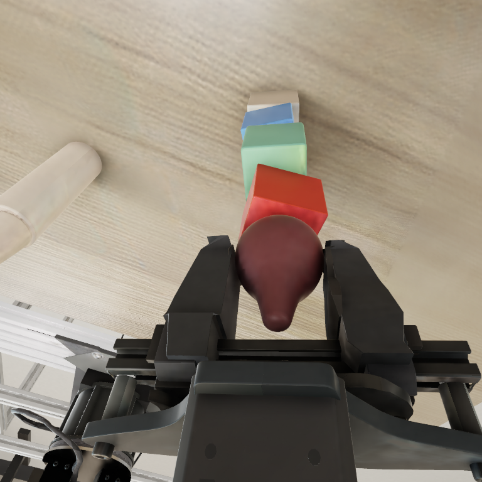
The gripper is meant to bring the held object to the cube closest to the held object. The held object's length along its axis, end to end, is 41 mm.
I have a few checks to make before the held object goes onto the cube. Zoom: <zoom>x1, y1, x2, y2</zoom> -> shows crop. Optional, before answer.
<zoom>170, 160, 420, 410</zoom>
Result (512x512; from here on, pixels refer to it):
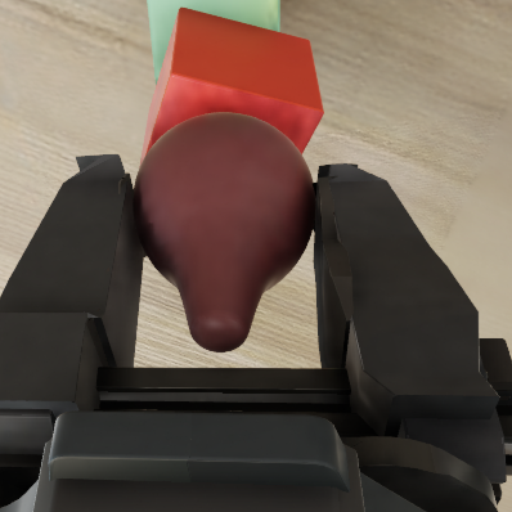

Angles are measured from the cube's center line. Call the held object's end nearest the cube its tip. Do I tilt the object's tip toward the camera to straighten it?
Yes.

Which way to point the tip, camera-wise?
Toward the camera.

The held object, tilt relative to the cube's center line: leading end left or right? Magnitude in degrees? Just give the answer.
Right, 0.7°
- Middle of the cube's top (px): [224, 153]
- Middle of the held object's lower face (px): [223, 175]
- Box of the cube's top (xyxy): [133, 71, 326, 225]
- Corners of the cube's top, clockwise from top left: [170, 71], [326, 112], [271, 225], [133, 190]
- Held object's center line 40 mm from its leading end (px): [218, 336]
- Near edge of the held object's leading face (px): [224, 108]
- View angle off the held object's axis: 35.1°
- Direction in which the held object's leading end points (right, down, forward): [0.11, -0.56, 0.82]
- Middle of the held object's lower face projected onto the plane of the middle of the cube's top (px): [224, 154]
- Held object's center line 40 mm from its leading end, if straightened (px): [221, 345]
